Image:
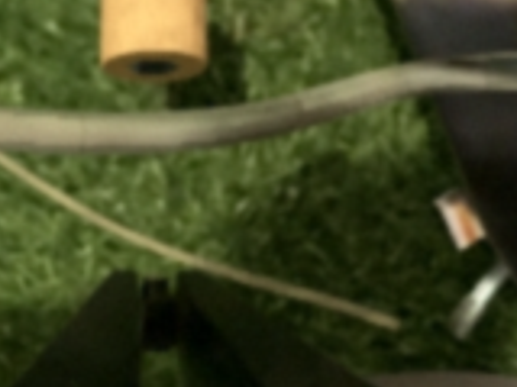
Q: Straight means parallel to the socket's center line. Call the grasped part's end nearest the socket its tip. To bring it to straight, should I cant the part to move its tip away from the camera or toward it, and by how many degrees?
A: Tip away from the camera, 15°

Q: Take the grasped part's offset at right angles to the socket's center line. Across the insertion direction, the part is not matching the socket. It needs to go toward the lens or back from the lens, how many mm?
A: Back from the lens, 4 mm.

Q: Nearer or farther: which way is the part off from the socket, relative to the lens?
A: Nearer
